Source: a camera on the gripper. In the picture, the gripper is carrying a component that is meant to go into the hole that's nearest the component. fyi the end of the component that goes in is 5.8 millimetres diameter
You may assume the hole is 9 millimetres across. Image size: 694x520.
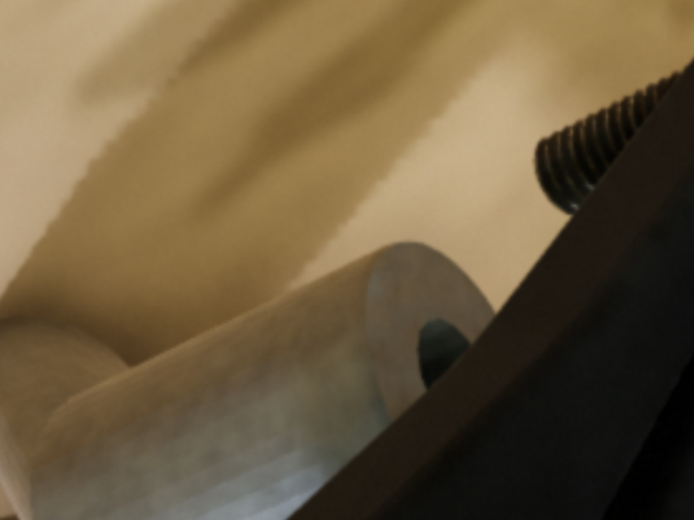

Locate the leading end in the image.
(555, 179)

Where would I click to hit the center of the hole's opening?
(456, 379)

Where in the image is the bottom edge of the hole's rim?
(482, 441)

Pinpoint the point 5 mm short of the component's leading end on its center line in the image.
(614, 149)

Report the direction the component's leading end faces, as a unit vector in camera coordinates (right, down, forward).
[-0.82, 0.45, 0.35]

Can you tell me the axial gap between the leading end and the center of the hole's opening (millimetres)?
13

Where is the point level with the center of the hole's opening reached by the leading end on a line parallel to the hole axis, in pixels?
(401, 253)

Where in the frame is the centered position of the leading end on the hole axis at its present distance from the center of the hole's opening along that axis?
(613, 308)

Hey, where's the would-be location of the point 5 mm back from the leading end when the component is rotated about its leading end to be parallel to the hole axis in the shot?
(616, 149)

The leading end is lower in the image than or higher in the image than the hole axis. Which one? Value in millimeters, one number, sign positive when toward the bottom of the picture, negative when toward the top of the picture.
-10

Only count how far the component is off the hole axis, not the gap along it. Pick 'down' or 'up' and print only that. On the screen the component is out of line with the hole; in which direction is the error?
up

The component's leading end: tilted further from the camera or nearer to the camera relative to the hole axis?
further
